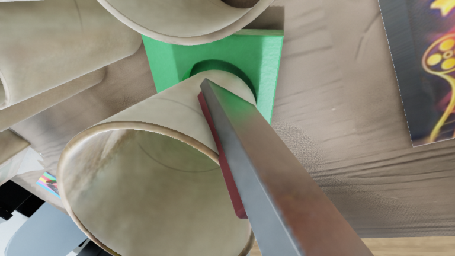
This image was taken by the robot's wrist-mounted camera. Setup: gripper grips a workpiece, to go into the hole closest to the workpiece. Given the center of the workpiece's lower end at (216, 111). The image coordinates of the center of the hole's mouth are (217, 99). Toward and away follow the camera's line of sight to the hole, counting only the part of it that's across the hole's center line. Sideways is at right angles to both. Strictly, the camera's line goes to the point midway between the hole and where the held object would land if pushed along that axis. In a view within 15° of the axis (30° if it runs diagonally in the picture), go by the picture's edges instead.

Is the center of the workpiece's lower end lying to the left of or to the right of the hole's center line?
Right
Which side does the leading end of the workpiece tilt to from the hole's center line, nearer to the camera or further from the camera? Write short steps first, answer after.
Leading end at (216, 111)
50 mm back along its center line: (197, 142)
If it were straight, that would be at (190, 157)
The difference has a component of 14.4 px nearer to the camera
At about 1.22 px/mm, that's 14.4 / 1.22 = 11.8 mm
Its rear end leans asin(11.8 / 50) = 14° that way, so its leading end points further from the camera
Answer: Further
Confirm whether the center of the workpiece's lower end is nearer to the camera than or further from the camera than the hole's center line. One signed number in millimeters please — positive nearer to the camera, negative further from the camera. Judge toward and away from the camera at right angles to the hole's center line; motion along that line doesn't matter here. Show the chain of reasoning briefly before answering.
Leading end at (216, 111), hole at (217, 99)
Gap along the axis ≈ 8.6 mm
Pushed straight in, it lands at (219, 105)
Its miss has a component of 4.0 px further from the camera
Scale that way ≈ 1.05 px/mm
Offset = 4.0 / 1.05 = 3.8 mm
Answer: -3.8
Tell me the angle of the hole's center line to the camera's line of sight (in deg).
33 degrees
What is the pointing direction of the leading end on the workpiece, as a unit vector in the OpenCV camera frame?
[0.14, -0.41, 0.90]
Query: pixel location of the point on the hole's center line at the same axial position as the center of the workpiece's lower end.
(213, 104)
